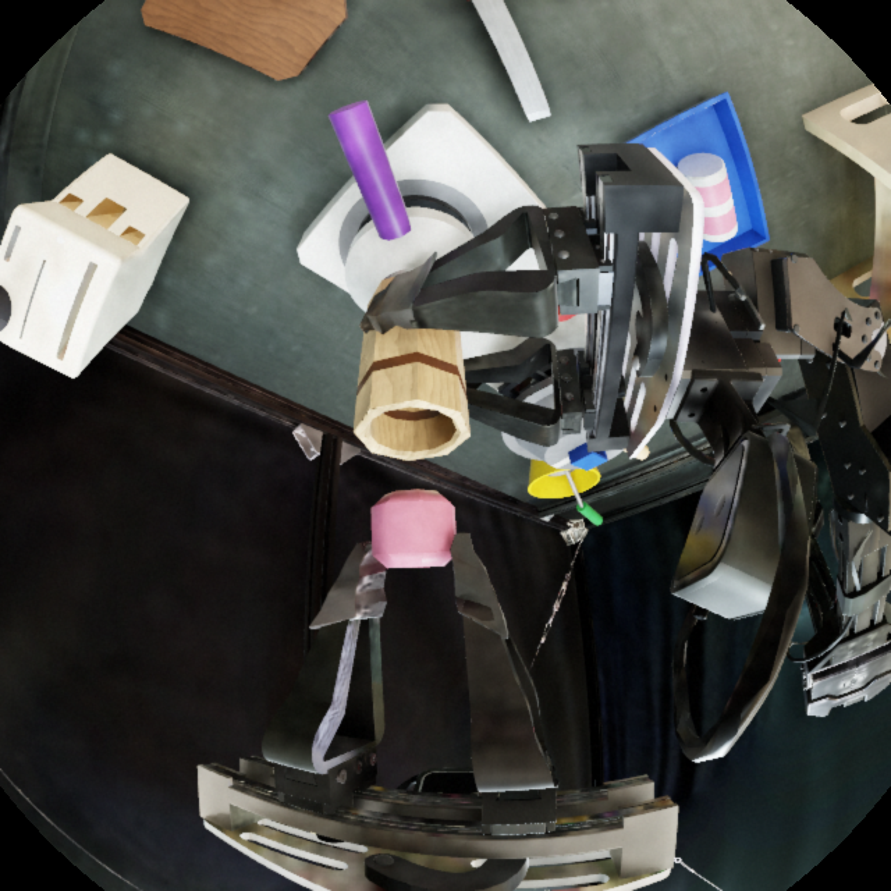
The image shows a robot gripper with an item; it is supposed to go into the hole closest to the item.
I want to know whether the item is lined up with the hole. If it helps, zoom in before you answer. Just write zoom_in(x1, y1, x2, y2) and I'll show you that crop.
zoom_in(270, 320, 530, 580)
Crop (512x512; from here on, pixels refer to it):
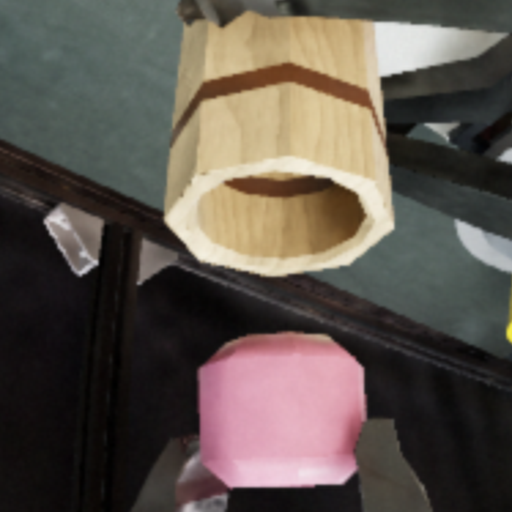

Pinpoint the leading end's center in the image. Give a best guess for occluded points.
(281, 343)

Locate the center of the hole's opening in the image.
(279, 224)

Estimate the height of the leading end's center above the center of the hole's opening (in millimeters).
26.1

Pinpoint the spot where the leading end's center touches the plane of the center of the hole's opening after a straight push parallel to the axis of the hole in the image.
(279, 217)

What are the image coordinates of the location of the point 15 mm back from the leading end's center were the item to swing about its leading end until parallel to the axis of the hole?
(282, 425)

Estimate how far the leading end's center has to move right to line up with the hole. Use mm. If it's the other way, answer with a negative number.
0.0

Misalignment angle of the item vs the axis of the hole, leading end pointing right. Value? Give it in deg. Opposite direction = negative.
-1.2

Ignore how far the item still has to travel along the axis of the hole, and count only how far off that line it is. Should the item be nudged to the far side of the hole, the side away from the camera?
Yes

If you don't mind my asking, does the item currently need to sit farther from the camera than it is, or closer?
farther

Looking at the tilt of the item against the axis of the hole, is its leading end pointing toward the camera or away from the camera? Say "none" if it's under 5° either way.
toward

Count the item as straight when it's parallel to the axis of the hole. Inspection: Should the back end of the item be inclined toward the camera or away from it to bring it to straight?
The back end should be inclined 11.5° toward the camera.
